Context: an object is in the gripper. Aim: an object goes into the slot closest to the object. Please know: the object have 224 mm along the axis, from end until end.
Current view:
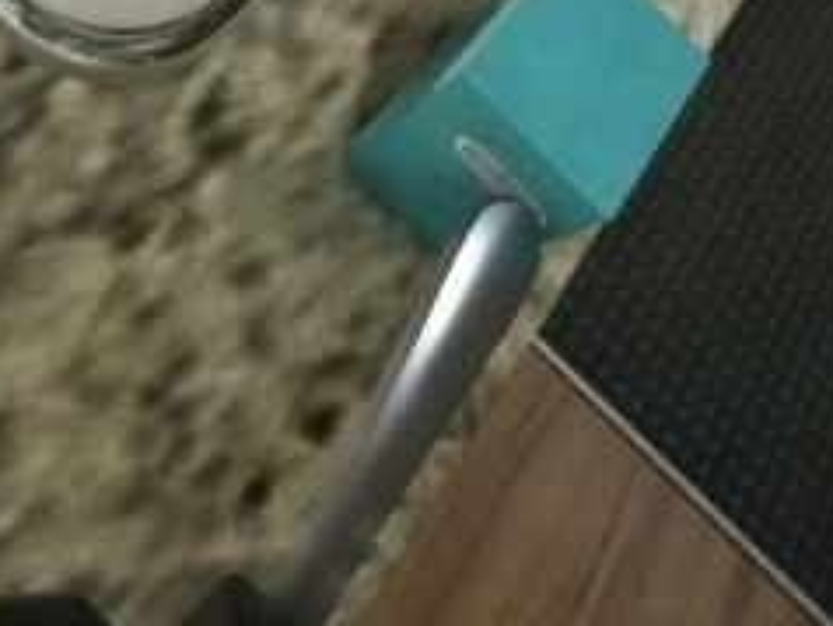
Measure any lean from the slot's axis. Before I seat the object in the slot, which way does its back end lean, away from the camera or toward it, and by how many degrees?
Toward the camera, by 13.4 degrees.

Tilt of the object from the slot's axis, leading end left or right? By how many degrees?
3.3° left

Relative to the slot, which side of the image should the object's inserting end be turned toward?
Right

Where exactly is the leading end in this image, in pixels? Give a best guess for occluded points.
(523, 205)

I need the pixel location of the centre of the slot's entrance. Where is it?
(500, 181)

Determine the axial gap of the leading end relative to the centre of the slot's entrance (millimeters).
1.2

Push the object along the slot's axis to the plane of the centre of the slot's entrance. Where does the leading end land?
(526, 201)
